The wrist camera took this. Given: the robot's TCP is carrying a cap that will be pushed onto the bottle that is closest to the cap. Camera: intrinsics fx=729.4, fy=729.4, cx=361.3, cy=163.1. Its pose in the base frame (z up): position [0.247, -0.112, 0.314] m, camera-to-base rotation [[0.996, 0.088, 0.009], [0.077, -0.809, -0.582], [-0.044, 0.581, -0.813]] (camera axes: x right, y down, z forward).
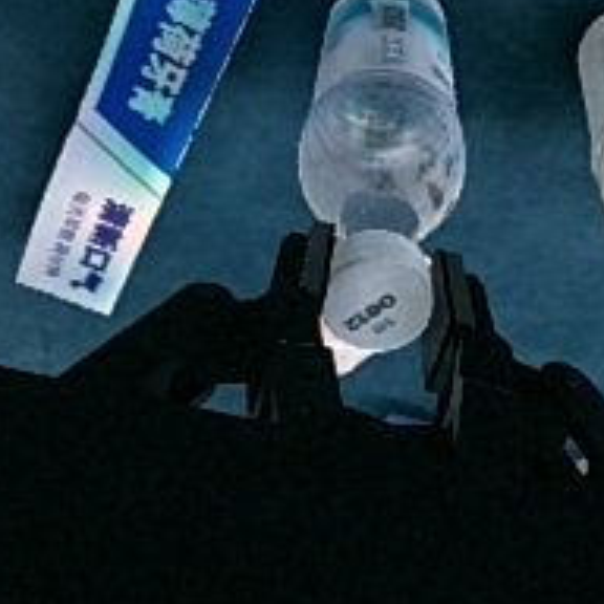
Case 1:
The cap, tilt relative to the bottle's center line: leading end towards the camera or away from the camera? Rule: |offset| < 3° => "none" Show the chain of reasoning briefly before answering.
Leading end at [376, 274]
10 mm back along its center line: [375, 294]
If it were straight, that would be at [375, 300]
The difference has a component of 5.0 px towards the camera
At about 2.57 px/mm, that's 5.0 / 2.57 = 1.9 mm
Its rear end leans asin(1.9 / 10) = 11° that way, so its leading end points away from the camera
Final answer: away
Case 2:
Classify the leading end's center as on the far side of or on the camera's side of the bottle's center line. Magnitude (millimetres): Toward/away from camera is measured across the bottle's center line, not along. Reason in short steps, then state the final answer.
Leading end at [376, 274], bottle at [378, 253]
Gap along the axis ≈ 8.6 mm
Pushed straight on, it lands at [376, 254]
Its miss has a component of 0.5 px away from the camera
Scale that way ≈ 2.51 px/mm
Offset = 0.5 / 2.51 = 0.2 mm
Final answer: 0.2 mm to the far side
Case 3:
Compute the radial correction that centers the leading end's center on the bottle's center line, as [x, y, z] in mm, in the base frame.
[0.3, 0.2, 0.0]
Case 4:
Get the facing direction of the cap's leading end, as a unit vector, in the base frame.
[-0.01, -0.20, -0.98]
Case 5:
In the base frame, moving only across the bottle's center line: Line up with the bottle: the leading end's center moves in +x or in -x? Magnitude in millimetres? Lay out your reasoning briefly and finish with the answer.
Move right ≈ 0.3 mm, along [1.00, 0.06, 0.00]
Move away from the camera ≈ -0.2 mm, along [0.06, -1.00, 0.00]
x: 0.3 × 1.0 + -0.2 × 0.06 = 0.3 mm
Final answer: 0.3 mm +x
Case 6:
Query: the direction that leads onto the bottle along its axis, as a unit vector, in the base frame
[0.00, 0.00, -1.00]
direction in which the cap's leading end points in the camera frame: [0.02, -0.41, 0.91]
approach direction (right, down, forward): [0.04, -0.58, 0.81]
